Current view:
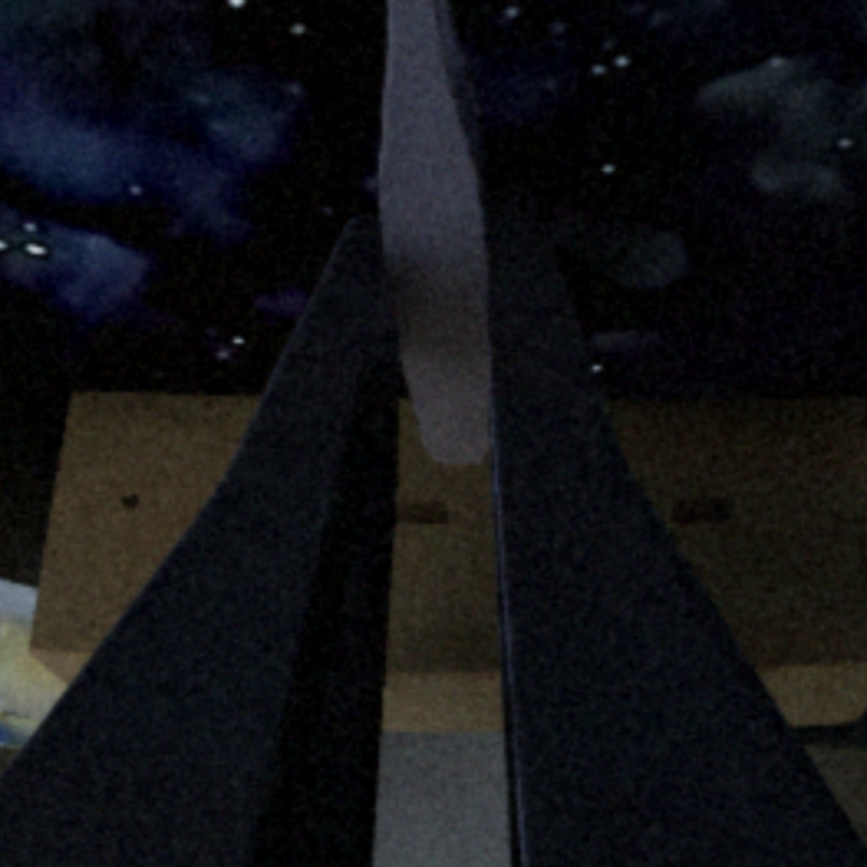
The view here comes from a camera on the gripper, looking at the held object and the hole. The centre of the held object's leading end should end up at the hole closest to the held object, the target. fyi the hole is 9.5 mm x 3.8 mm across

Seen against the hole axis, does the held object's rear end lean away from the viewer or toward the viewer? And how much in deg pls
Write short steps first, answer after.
If it were straight, the held object would be seen about 24° from end-on
It's seen about 19° from end-on
Its rear end leans 24 - 19 = 5° toward the viewer, so its leading end points away from the viewer
Answer: Toward, 5 degrees

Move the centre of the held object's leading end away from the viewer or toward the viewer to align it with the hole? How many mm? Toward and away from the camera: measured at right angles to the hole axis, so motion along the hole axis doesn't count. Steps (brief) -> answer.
Leading end at (458,454), hole at (413,511)
Gap along the axis ≈ 24.6 mm
Pushed straight in, it lands at (462,526)
Its miss has a component of 19.7 px toward the viewer
Scale that way ≈ 6.59 px/mm
Offset = 19.7 / 6.59 = 3.0 mm
Answer: Away, 3.0 mm

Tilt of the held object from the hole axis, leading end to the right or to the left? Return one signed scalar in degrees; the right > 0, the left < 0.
1

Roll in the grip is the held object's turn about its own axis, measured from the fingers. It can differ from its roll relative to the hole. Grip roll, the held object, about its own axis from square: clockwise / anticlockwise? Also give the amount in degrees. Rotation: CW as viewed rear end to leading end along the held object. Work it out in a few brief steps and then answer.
Across its leading end, its midline runs from (433,454) to (483,454)
Square in the fingers, that would run from (433,454) to (483,454)
So it's rolled about 0°
Answer: 0 degrees
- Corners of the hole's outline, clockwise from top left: (380,498), (447,499), (447,524), (379,523)
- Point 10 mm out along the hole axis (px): (409,483)
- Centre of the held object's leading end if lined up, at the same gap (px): (403,437)
